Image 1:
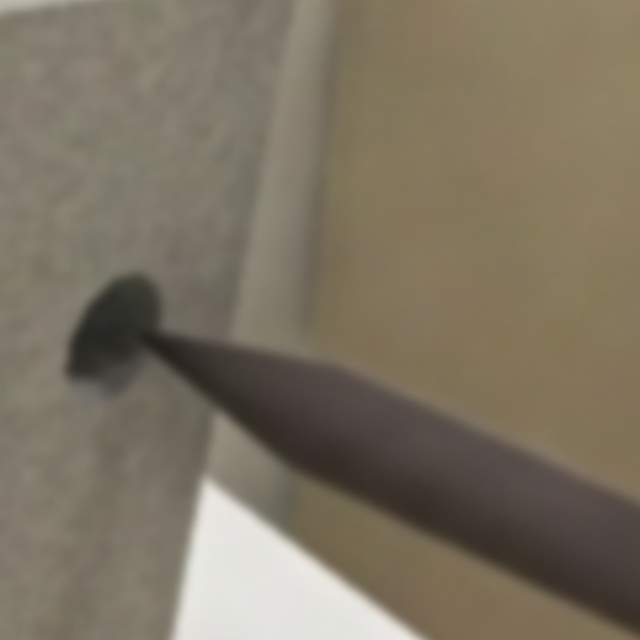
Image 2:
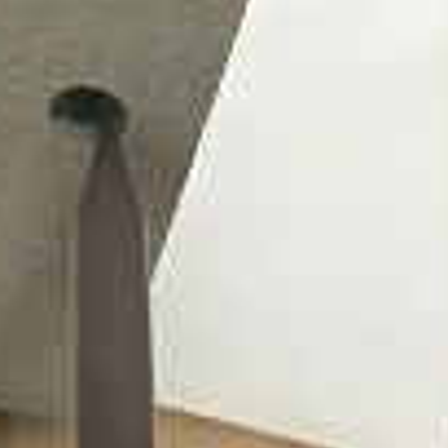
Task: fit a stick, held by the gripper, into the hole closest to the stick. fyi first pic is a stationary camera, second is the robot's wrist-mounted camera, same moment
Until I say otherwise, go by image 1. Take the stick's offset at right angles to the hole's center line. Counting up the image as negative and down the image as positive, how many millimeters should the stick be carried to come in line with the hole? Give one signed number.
+1.1 mm

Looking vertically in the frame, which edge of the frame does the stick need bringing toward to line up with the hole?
The bottom edge

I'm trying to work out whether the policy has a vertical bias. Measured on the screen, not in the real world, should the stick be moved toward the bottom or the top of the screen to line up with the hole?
Bottom

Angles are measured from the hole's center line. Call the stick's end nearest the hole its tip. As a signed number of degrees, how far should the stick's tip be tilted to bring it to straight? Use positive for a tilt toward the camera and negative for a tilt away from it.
-8°

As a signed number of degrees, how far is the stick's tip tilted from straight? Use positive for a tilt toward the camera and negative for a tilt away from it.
+8°

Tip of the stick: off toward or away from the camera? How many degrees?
Toward, 8°

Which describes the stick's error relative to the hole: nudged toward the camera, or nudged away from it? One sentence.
It's nudged away from the camera.

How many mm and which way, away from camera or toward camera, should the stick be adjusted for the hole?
2.1 mm toward the camera.
